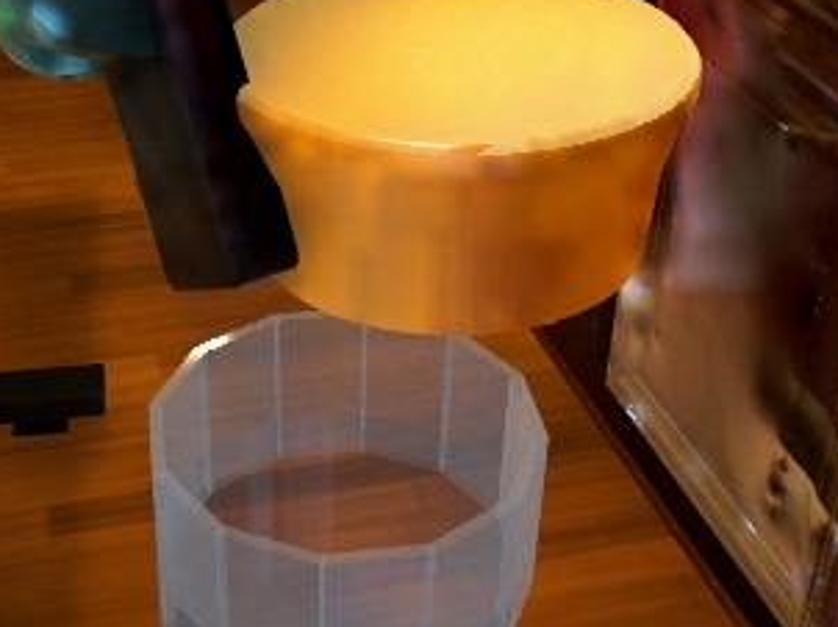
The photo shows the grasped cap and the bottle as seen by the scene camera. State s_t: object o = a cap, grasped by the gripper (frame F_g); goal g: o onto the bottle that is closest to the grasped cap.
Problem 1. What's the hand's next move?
Tilt the cap's top 2.1° to the right and 2.0° nearer to the camera, pivoting on its bottom. Move the cap 10.4 mm to the left and 27.6 mm nearer to the camera. Then push it straight on.
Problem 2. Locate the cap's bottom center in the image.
[447, 230]
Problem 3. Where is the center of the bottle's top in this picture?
[345, 418]
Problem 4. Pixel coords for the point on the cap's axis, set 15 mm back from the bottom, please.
[449, 113]
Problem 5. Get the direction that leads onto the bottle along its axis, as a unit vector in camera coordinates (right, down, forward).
[-0.01, 0.85, 0.52]
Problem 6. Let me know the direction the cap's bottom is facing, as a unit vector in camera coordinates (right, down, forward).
[0.02, 0.87, 0.49]
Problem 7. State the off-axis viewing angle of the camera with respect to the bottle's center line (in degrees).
50.9
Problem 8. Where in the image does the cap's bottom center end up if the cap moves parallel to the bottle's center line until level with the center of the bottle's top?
[445, 275]
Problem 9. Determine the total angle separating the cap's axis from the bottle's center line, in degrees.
2.9
